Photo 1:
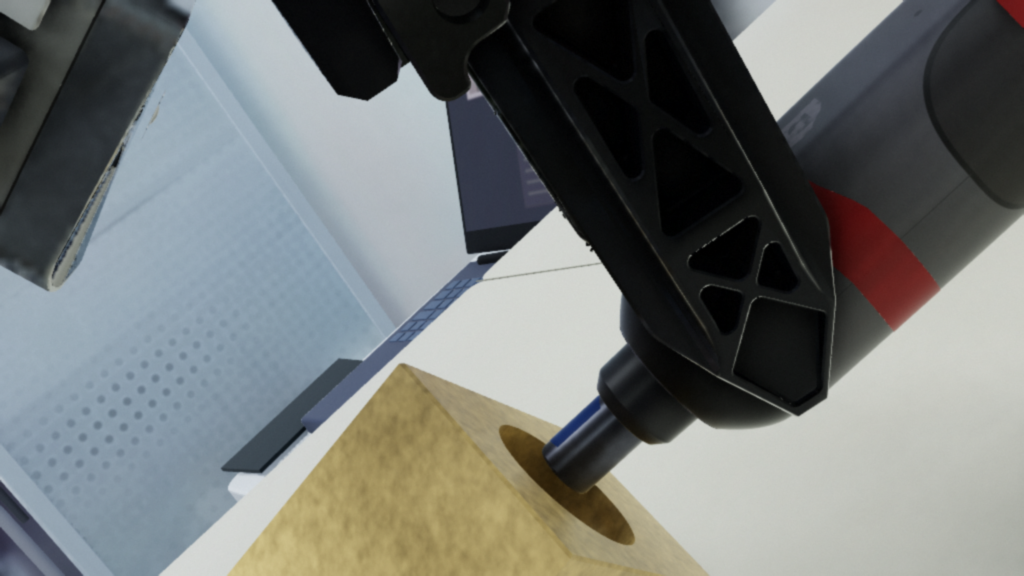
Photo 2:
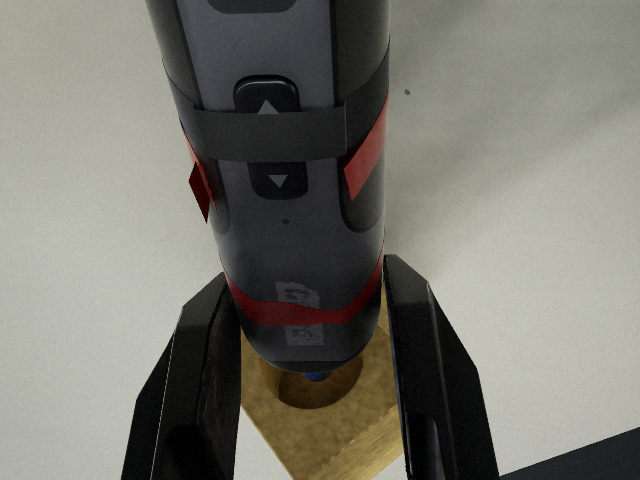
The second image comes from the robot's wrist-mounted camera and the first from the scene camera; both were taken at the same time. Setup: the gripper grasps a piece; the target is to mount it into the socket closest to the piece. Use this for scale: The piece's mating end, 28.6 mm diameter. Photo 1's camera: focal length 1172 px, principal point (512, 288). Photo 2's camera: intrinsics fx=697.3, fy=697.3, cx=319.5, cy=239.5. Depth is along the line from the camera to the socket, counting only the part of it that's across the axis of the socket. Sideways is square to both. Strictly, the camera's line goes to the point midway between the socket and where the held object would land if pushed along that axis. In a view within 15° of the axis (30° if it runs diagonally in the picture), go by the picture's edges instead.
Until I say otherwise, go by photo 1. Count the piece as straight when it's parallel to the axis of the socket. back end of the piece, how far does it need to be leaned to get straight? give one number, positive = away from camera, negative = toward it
+4°
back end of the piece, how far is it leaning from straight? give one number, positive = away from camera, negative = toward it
-4°
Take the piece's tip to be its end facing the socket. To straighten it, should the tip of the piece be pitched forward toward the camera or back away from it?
The tip should be pitched forward toward the camera.
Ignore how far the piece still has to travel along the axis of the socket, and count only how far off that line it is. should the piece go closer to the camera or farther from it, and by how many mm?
farther from the camera, 3 mm
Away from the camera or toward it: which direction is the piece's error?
Toward the camera.
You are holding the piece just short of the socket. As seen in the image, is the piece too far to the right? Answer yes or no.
No
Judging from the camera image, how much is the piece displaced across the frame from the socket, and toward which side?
2 mm toward the left
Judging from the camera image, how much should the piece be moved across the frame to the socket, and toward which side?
2 mm toward the right
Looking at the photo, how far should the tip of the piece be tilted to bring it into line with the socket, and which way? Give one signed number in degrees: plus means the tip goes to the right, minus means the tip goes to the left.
7°
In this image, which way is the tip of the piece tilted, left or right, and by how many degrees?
Left, 7 degrees
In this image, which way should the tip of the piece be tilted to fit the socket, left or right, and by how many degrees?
Right, 7 degrees
